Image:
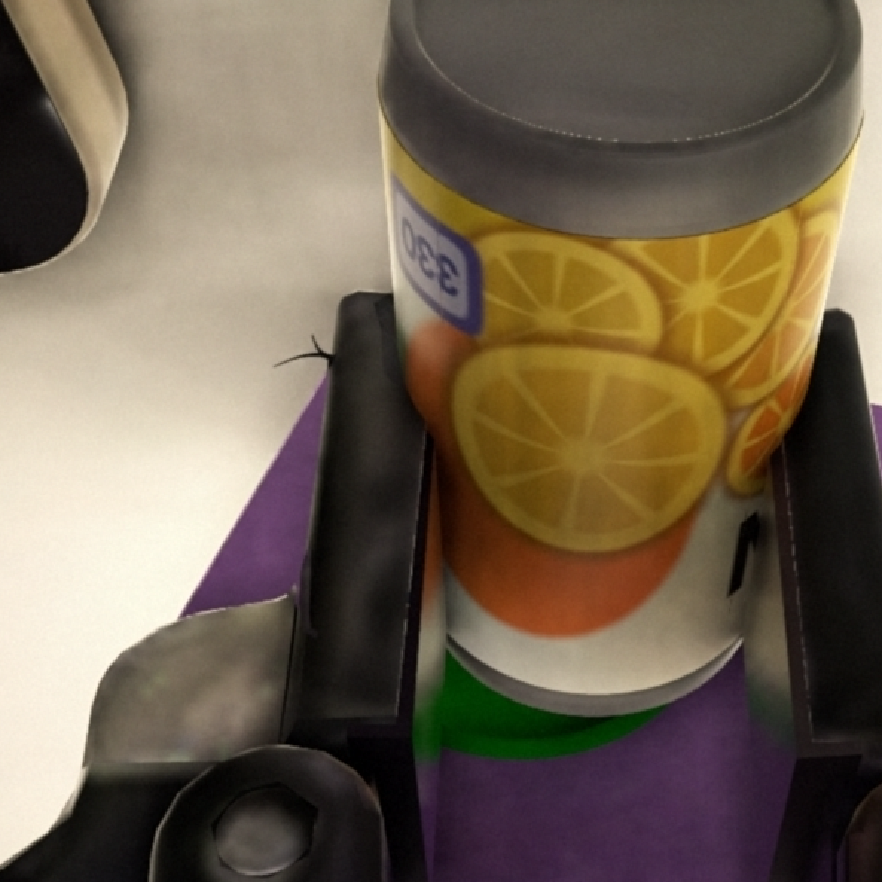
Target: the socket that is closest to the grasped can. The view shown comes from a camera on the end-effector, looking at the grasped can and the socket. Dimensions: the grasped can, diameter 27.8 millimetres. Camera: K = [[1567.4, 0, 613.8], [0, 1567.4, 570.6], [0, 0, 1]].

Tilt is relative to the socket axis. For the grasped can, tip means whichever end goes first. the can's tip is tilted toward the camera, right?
no

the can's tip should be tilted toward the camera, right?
yes

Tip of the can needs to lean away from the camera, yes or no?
No

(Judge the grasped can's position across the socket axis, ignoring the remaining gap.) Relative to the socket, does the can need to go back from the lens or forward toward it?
Back from the lens, 3.9 mm.

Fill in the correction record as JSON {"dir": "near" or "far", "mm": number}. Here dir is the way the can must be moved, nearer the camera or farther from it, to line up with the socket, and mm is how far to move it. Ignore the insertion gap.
{"dir": "far", "mm": 3.9}

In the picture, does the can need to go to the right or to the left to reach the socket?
It needs to go to the left.

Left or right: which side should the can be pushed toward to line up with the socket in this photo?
left
